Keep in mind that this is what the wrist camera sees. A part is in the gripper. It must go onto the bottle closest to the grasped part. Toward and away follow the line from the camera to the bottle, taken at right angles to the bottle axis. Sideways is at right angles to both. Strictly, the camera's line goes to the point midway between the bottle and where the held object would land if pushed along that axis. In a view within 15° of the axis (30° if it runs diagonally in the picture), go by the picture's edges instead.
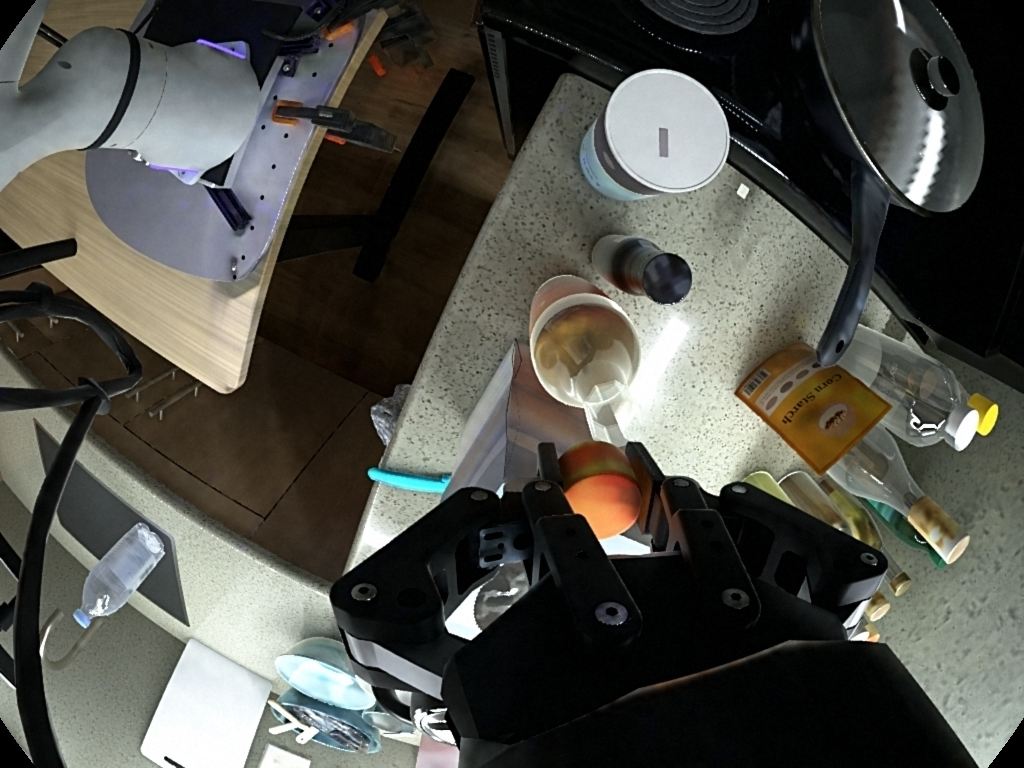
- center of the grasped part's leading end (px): (591, 473)
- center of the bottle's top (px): (617, 423)
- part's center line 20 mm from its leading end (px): (599, 504)
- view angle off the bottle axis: 29 degrees
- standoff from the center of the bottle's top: 23 mm
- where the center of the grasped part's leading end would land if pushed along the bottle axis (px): (584, 444)
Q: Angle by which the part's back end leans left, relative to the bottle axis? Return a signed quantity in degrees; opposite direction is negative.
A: 0
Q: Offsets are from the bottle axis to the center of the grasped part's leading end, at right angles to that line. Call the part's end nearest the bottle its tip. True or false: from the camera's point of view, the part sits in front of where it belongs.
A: False
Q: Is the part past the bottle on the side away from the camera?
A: Yes
